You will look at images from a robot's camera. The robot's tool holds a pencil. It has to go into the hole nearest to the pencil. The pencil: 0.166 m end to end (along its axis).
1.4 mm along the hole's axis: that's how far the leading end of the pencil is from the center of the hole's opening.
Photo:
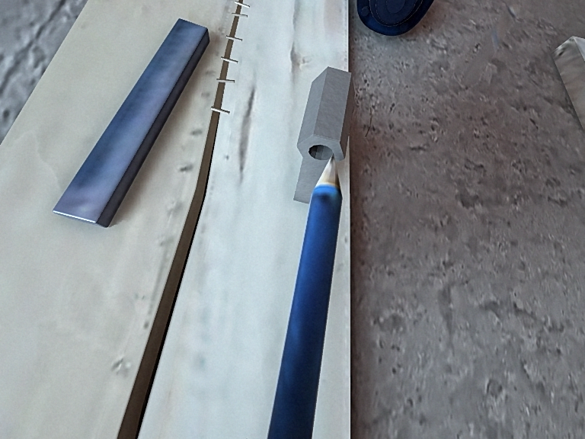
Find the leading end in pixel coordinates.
[333, 152]
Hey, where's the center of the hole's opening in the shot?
[320, 152]
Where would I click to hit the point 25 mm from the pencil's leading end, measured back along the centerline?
[321, 229]
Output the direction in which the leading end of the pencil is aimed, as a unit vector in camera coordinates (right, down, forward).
[0.19, -0.92, 0.34]
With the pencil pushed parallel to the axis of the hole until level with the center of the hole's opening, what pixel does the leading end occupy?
[334, 148]
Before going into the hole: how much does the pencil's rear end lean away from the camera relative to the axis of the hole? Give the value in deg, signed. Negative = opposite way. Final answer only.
-1
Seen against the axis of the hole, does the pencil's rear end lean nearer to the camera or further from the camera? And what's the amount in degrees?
1° nearer
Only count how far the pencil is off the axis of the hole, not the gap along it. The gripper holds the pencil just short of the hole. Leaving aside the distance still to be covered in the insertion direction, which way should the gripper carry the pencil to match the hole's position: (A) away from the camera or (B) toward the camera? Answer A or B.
A
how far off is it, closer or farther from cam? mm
closer, 2.9 mm
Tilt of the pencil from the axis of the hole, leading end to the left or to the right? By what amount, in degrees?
1° left
